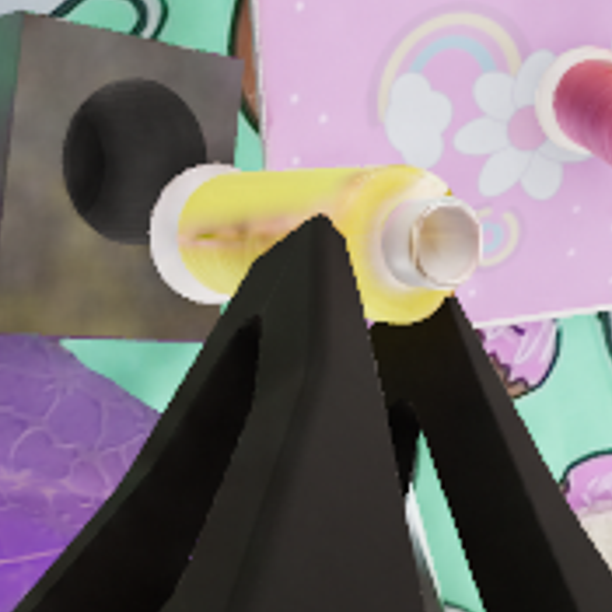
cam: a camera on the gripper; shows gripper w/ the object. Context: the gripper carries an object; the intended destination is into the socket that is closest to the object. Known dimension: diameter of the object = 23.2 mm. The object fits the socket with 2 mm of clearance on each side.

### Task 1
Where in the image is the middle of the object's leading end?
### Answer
(213, 233)
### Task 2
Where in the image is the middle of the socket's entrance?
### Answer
(137, 161)
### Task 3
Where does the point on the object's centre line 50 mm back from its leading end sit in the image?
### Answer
(383, 242)
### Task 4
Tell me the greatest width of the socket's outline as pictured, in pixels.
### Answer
167 px
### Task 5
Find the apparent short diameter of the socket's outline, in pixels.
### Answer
144 px
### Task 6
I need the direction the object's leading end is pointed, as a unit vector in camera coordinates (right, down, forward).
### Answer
[-0.44, 0.05, 0.90]
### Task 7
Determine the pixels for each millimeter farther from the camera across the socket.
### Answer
5.3
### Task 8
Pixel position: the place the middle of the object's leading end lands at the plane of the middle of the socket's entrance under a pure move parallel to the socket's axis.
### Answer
(201, 232)
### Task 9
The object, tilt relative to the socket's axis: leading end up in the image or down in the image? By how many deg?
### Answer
down, 1°
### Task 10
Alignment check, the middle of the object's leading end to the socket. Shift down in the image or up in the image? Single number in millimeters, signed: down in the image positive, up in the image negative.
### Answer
-11.5
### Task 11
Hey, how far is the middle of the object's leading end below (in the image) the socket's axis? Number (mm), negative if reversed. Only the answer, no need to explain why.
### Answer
11.5
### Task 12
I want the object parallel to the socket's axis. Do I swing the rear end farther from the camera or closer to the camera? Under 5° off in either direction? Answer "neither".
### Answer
farther
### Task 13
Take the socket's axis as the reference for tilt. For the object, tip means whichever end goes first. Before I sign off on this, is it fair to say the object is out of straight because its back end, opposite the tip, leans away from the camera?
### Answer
No
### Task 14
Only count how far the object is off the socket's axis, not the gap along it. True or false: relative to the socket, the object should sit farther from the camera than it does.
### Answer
False
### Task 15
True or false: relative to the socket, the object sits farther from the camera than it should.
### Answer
True
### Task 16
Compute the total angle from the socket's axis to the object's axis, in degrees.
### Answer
10°
